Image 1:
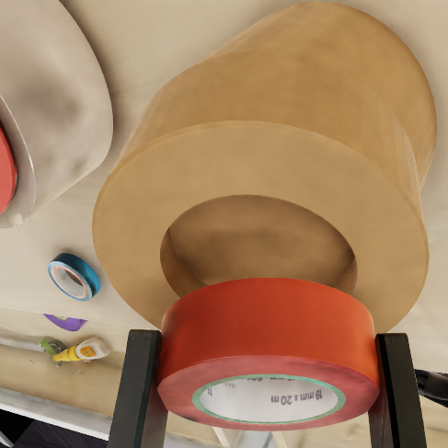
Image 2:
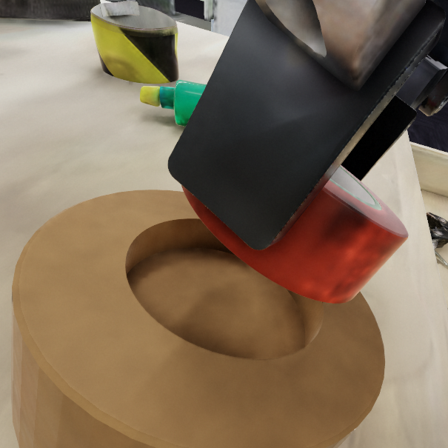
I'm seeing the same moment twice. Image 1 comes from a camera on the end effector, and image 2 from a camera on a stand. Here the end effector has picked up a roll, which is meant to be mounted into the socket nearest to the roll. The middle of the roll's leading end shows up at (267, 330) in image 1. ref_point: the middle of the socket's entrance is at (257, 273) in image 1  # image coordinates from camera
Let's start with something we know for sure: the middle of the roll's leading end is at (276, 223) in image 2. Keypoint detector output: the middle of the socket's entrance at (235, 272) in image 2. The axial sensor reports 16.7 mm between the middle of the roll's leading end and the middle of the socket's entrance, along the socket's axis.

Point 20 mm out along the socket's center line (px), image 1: (248, 331)
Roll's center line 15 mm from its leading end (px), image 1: (267, 386)
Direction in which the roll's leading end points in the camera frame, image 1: [-0.01, -0.86, 0.51]
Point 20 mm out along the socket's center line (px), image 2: (263, 209)
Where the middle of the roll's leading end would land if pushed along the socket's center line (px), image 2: (253, 273)
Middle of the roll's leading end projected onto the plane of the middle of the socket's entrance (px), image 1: (274, 282)

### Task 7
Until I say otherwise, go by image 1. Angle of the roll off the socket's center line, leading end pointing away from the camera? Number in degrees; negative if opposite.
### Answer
-10

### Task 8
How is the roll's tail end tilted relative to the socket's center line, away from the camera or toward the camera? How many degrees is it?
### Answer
Away, 10 degrees

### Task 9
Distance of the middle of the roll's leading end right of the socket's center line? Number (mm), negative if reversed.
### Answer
4.8

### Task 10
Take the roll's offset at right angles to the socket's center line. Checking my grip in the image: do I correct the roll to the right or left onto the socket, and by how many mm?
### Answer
Left, 4.8 mm

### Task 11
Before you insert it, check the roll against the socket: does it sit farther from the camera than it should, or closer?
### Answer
Farther

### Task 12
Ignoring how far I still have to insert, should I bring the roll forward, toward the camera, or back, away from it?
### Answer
I should bring it forward.

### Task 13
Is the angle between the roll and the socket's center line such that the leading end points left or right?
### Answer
Left

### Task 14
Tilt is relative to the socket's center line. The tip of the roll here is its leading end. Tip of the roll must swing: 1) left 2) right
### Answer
2
